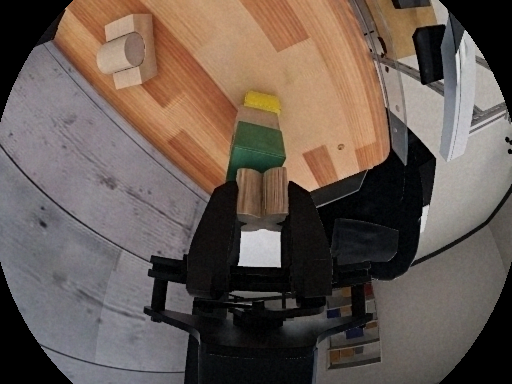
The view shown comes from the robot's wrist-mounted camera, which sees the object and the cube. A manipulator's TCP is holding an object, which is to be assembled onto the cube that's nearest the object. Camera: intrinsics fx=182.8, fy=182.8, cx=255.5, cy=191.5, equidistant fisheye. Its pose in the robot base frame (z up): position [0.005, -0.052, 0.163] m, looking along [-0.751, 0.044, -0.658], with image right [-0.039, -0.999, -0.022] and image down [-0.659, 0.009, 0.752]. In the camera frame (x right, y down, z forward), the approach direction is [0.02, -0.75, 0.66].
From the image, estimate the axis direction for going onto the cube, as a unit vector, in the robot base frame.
[0.00, 0.00, -1.00]
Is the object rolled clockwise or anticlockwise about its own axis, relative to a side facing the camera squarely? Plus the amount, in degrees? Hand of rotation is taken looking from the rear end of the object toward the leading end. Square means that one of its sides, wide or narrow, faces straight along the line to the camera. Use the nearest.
7° anticlockwise
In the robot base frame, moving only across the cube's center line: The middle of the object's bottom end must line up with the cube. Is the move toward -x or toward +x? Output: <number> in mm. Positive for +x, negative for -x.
+1.6
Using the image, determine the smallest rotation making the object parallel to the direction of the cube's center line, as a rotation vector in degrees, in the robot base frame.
[2, 10, 0]
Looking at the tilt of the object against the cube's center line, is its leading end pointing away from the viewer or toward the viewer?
toward
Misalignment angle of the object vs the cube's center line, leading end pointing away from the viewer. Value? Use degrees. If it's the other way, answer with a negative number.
-10
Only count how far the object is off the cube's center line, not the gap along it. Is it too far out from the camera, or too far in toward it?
Too far out from the camera, 1.4 mm.
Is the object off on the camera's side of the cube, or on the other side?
the other side
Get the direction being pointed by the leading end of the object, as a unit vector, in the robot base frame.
[0.17, -0.04, -0.98]
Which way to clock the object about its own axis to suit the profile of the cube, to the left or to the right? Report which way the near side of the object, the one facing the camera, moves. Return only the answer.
right
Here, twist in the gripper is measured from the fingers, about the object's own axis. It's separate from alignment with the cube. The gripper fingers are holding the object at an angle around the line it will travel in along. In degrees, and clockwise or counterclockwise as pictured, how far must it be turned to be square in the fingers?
7 degrees, clockwise
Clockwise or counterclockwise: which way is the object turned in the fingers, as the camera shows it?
counterclockwise
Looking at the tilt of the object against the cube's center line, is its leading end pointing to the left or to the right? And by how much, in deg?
2° right
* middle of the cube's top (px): (253, 171)
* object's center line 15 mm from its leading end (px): (262, 206)
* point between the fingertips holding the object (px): (262, 194)
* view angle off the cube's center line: 42°
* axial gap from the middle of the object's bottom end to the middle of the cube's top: 5.8 mm
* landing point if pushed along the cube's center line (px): (263, 173)
